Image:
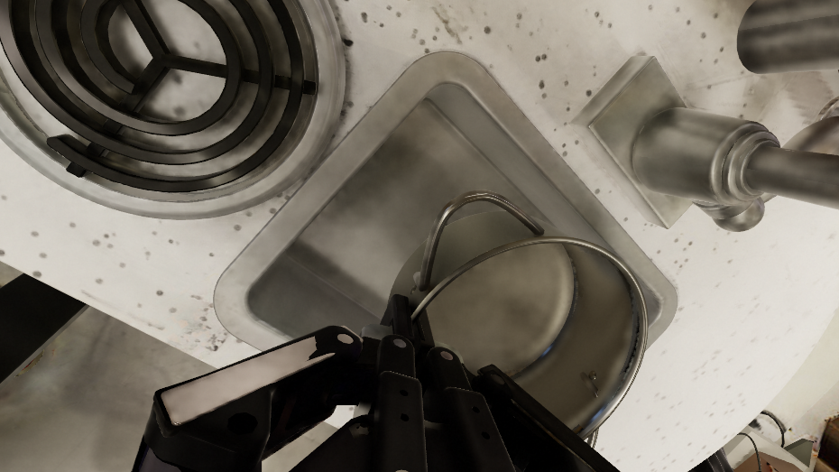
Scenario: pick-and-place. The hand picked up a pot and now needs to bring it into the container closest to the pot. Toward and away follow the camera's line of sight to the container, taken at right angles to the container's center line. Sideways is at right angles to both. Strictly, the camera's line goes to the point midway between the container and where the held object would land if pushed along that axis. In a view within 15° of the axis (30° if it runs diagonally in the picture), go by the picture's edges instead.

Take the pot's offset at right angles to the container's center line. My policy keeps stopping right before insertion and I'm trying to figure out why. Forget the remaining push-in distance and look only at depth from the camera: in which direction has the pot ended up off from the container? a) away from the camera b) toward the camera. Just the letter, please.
b
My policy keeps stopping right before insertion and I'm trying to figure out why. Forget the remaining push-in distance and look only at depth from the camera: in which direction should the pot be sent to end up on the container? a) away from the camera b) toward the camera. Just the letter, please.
a
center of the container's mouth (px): (489, 307)
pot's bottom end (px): (484, 301)
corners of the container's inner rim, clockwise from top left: (448, 70), (667, 309), (515, 466), (234, 305)
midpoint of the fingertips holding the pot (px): (400, 316)
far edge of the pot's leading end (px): (520, 356)
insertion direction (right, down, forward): [-0.28, -0.30, 0.91]
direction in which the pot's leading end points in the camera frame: [-0.28, -0.31, 0.91]
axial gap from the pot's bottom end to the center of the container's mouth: 1 mm
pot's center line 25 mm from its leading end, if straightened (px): (499, 324)
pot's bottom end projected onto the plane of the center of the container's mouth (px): (483, 299)
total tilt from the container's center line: 0°
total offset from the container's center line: 7 mm
